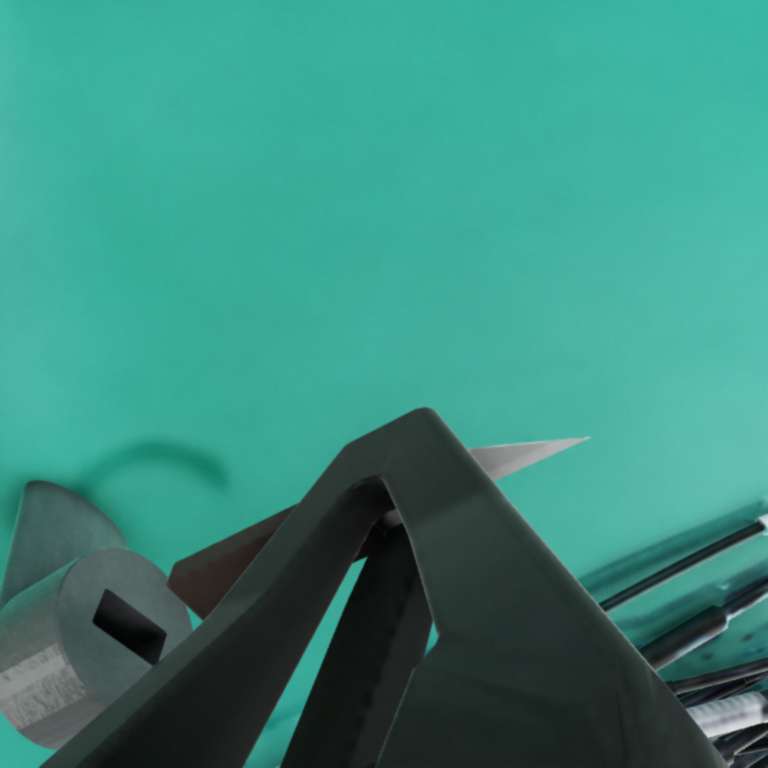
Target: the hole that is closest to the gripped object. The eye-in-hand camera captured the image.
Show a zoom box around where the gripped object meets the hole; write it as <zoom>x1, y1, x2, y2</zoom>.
<zoom>40, 470, 310, 740</zoom>
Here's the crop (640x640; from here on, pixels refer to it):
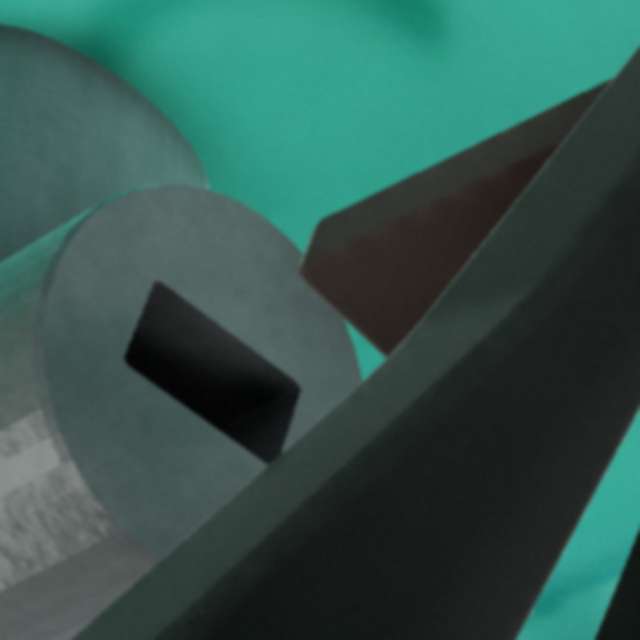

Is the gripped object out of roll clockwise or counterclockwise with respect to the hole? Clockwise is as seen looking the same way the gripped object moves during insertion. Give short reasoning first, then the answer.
Across its leading end, its midline runs from (293, 250) to (402, 351)
Matched to the hole, that would run from (292, 253) to (403, 348)
So it's rolled about 3° clockwise
Final answer: Clockwise

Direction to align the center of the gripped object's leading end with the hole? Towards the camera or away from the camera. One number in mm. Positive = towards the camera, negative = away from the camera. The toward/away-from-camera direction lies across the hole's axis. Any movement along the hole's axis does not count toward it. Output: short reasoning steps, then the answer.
Leading end at (348, 302), hole at (215, 374)
Gap along the axis ≈ 12.7 mm
Pushed straight in, it lands at (212, 374)
Its miss has a component of 3.4 px towards the camera
Scale that way ≈ 11.53 px/mm
Offset = 3.4 / 11.53 = 0.3 mm
Final answer: -0.3

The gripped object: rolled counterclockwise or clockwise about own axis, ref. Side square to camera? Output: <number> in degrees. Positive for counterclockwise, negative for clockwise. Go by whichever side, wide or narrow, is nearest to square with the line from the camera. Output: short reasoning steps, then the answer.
Across its leading end, its midline runs from (293, 250) to (402, 351)
Square to the camera, that would run from (316, 225) to (381, 379)
So it's rolled about 35° counterclockwise
Final answer: 35

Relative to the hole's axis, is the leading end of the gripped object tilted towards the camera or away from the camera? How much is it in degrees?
Towards, 3 deg

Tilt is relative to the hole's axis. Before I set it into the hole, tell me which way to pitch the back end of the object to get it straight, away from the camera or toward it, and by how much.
Toward the camera by 3°

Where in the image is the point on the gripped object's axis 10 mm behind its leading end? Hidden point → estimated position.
(471, 245)

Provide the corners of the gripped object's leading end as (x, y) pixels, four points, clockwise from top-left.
(302, 227), (409, 327), (394, 375), (284, 274)

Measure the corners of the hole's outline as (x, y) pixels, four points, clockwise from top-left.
(155, 278), (302, 386), (275, 470), (122, 361)

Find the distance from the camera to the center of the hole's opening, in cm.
14.6 cm

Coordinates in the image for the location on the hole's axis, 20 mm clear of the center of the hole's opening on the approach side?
(435, 258)

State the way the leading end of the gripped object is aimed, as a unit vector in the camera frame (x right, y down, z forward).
[-0.83, 0.43, 0.36]
